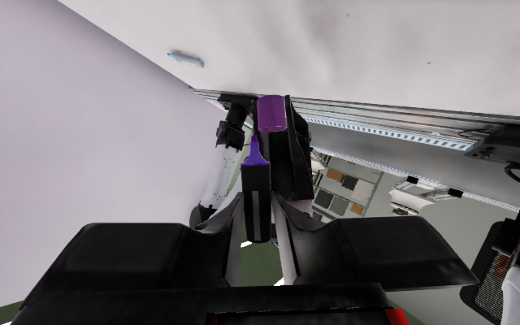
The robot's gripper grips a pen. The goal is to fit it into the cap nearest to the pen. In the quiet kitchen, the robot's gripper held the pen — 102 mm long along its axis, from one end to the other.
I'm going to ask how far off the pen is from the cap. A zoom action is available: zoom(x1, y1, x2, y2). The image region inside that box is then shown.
zoom(200, 100, 300, 200)
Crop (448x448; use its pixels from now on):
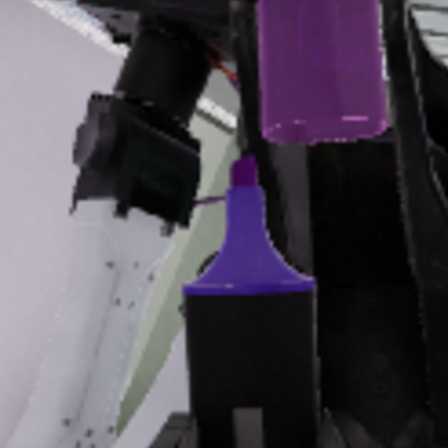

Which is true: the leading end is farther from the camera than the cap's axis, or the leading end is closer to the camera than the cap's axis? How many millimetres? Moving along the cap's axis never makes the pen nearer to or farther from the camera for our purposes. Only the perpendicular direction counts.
Hard to tell from this view: probably between 10.0 mm closer and 1.0 mm farther. A closer look or another angle would help.

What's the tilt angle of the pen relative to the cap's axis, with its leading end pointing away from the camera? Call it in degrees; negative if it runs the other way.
-10

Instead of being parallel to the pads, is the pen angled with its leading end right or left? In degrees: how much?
left, 1 degree

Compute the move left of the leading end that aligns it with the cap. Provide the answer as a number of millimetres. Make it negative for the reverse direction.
-17.3

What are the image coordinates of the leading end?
x=243, y=155

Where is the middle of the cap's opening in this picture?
x=324, y=131

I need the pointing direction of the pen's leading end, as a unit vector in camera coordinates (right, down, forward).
[-0.04, -1.00, -0.08]

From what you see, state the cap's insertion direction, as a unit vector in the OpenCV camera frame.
[-0.05, -0.99, 0.09]

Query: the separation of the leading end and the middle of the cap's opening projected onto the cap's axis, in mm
6.2 mm

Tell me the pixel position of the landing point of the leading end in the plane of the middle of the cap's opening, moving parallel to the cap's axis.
x=241, y=125

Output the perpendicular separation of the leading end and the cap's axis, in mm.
18.8 mm

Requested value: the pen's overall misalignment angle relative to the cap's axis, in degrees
10 degrees
